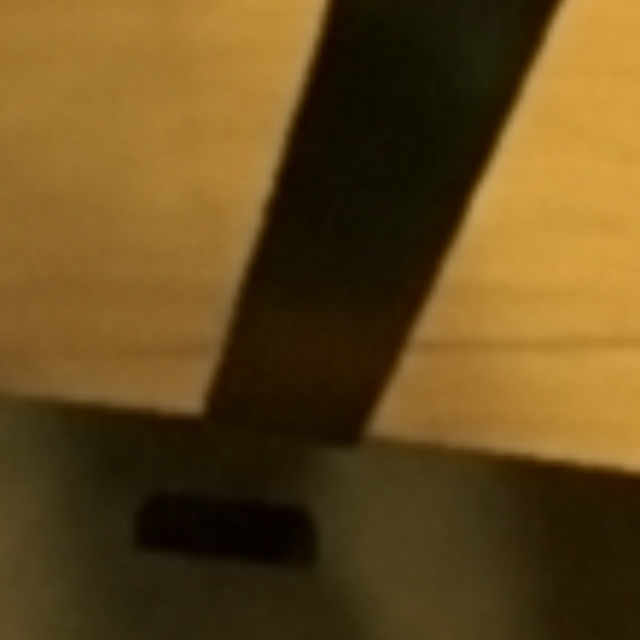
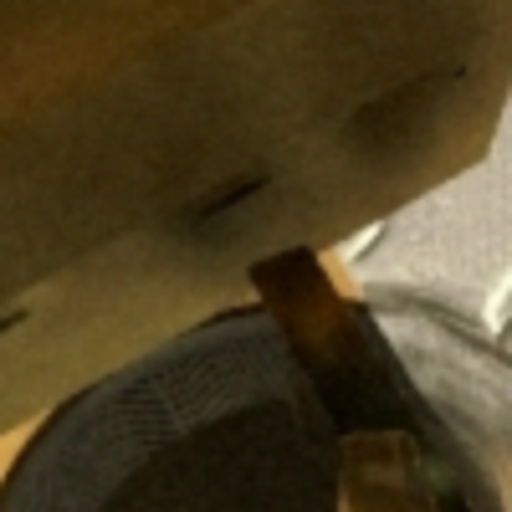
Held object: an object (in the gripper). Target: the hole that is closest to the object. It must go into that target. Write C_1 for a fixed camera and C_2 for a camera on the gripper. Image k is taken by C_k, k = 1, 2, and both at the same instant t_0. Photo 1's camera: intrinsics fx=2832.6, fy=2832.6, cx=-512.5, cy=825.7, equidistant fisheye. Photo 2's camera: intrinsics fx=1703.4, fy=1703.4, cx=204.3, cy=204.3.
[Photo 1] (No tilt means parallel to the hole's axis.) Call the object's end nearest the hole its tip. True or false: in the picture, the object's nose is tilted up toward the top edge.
False

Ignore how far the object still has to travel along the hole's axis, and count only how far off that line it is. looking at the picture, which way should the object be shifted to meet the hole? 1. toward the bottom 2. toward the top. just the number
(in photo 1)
1

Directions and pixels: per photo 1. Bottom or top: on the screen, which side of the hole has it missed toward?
top

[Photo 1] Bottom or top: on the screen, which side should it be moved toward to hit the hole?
bottom

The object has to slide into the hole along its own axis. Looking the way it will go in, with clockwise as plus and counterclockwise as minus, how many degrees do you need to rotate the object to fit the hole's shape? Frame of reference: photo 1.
-6°

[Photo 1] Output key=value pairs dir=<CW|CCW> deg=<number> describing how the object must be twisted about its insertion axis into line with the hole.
dir=CCW deg=6

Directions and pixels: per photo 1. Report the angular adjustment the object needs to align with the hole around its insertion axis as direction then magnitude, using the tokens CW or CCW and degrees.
CCW 6

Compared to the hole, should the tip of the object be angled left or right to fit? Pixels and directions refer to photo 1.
Left.
